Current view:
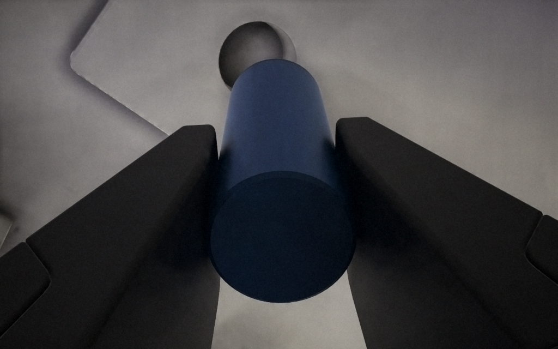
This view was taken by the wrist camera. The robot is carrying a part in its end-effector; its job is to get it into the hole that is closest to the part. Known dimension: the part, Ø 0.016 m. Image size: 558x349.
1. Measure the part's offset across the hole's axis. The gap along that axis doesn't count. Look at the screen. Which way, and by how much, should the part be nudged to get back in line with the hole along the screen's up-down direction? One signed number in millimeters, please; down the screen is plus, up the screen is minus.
-3.9 mm

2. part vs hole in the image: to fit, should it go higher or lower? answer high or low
high

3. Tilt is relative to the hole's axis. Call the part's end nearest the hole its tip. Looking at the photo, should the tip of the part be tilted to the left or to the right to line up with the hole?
To the left.

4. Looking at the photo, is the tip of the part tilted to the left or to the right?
To the right.

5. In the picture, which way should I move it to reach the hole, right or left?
right

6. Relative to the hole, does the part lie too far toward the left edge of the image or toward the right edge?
It lies too far toward the left edge.

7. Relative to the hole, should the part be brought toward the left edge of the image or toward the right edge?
It should be brought toward the right edge.

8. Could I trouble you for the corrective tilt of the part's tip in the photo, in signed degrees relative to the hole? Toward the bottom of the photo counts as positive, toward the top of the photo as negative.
+7°
